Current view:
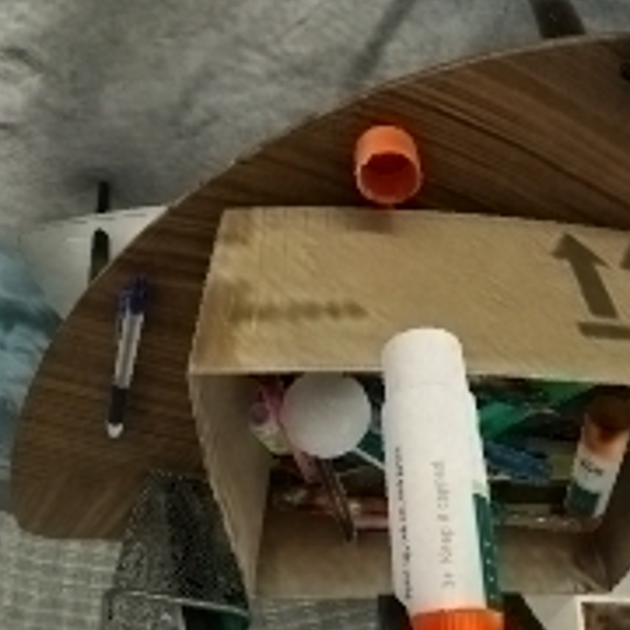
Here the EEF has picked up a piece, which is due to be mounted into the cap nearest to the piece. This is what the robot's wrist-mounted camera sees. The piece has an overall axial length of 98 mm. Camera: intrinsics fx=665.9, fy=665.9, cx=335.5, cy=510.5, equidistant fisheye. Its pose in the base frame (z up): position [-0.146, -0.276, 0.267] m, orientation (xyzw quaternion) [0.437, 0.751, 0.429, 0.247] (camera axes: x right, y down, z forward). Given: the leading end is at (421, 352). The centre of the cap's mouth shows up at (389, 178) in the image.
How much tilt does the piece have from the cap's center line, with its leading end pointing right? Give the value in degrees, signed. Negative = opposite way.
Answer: 0
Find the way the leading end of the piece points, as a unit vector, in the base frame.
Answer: [-0.11, -0.10, -0.99]
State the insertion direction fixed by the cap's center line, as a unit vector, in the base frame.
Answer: [0.00, 0.00, -1.00]
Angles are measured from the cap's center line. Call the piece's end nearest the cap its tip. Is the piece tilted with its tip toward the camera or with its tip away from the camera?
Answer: It's tilted 9° with its tip toward the camera.
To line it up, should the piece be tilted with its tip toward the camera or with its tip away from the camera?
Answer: Tilt it 9° with its tip away from the camera.
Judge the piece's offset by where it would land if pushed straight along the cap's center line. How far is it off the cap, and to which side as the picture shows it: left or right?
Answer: 3.6 mm to the right
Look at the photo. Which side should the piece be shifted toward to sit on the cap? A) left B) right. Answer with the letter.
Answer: A
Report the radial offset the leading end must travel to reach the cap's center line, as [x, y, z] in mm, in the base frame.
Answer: [3.8, -1.5, 0.0]
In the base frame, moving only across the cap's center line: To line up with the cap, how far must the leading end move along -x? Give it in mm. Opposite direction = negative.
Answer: -3.8
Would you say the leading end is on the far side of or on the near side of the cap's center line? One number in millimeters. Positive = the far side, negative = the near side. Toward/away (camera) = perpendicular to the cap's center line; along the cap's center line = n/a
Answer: -2.0
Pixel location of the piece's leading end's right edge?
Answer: (461, 348)
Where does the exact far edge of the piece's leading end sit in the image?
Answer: (423, 374)
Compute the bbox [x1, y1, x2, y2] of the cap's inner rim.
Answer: [359, 153, 418, 202]
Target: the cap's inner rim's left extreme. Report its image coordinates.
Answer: (359, 182)
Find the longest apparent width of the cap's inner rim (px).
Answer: 59 px
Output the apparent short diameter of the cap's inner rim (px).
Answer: 48 px
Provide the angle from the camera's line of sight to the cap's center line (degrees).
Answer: 31 degrees
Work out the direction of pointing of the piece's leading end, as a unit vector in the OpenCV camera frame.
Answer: [-0.04, -0.92, 0.38]
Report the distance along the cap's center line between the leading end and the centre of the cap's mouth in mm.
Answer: Unclear from this far: probably 86 to 115 mm. A closer look would settle it.
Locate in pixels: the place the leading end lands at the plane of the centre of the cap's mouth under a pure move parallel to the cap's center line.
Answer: (397, 173)
